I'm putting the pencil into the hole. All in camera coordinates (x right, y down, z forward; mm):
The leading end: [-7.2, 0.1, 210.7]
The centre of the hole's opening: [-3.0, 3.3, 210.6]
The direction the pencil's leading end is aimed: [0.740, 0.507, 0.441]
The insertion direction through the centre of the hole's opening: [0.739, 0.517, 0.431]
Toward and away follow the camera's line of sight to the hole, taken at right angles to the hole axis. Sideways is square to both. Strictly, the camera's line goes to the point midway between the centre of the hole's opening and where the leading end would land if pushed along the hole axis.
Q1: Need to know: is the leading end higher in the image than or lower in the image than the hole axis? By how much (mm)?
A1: higher, 0.3 mm
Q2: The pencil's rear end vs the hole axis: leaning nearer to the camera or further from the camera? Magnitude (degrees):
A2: nearer, 1°
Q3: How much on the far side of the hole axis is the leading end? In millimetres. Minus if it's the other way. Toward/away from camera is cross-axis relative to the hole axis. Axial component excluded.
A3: 2.3
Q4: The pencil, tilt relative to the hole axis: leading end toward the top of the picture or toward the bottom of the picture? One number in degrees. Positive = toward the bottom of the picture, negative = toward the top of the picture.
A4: -1
